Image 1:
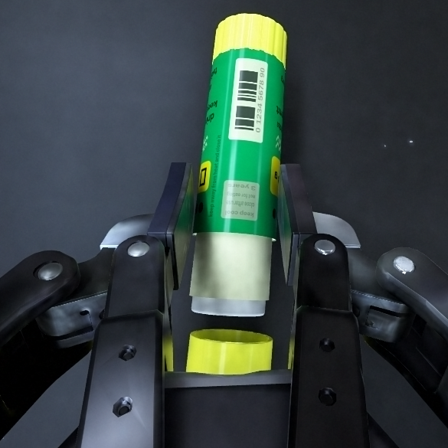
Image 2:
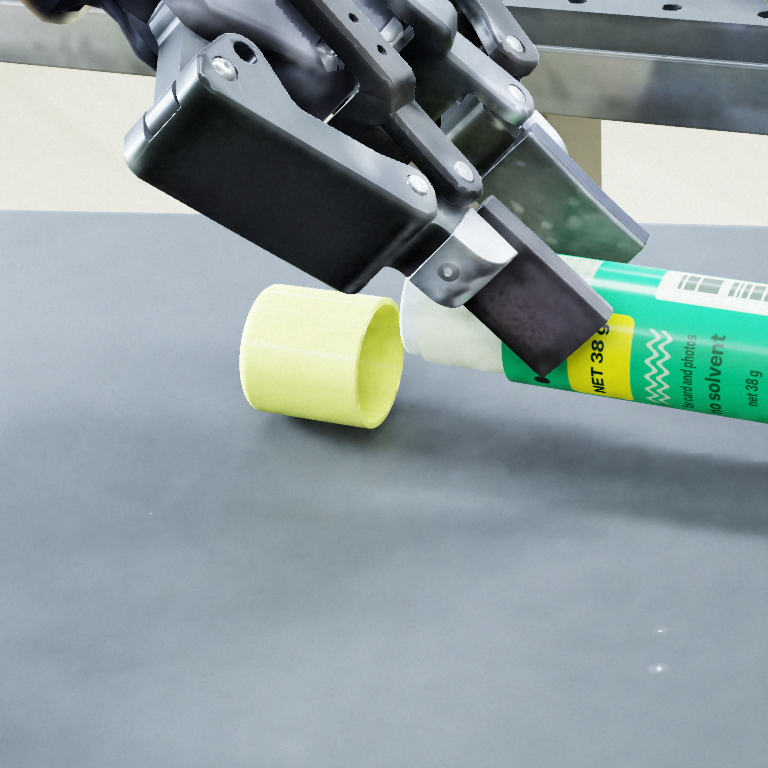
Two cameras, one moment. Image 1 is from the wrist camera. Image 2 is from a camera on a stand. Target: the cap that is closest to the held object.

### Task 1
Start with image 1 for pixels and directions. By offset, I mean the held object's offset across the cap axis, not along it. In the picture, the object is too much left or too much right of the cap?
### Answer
Too much left

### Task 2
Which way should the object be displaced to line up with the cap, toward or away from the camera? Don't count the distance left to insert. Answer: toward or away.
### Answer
away

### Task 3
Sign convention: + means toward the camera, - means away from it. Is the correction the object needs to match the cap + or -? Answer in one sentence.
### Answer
The correction is -.

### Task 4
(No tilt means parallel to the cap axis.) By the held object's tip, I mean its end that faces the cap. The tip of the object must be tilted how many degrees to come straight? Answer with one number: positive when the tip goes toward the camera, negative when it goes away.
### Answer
-2°

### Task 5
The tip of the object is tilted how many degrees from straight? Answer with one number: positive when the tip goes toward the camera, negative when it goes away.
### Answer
+2°

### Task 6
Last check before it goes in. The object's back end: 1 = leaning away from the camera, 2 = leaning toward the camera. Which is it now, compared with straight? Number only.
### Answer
1
